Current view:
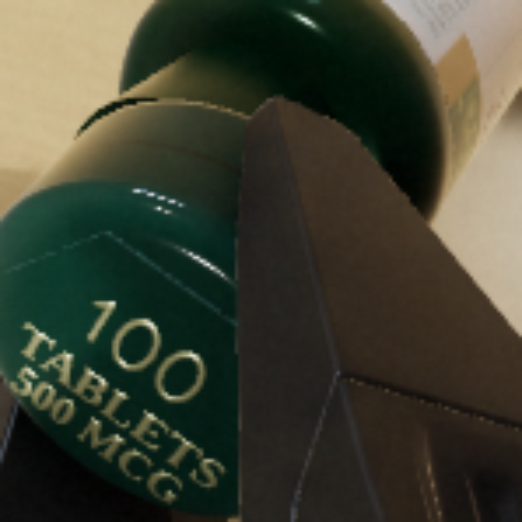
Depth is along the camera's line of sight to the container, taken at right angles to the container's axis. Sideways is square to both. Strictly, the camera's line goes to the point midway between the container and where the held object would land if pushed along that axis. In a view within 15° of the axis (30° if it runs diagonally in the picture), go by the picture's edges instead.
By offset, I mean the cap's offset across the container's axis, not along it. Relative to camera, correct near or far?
Far
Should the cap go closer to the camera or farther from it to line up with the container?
Farther
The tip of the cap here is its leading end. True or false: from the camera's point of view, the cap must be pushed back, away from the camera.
True
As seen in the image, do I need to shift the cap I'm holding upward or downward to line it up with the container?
upward
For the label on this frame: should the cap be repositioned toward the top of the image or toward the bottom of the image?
Top
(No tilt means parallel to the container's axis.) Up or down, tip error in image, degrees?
Up 11°
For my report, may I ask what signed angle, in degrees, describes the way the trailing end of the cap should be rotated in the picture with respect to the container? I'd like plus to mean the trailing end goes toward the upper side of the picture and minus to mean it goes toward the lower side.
+11°
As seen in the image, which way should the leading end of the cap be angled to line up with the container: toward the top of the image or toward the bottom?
bottom
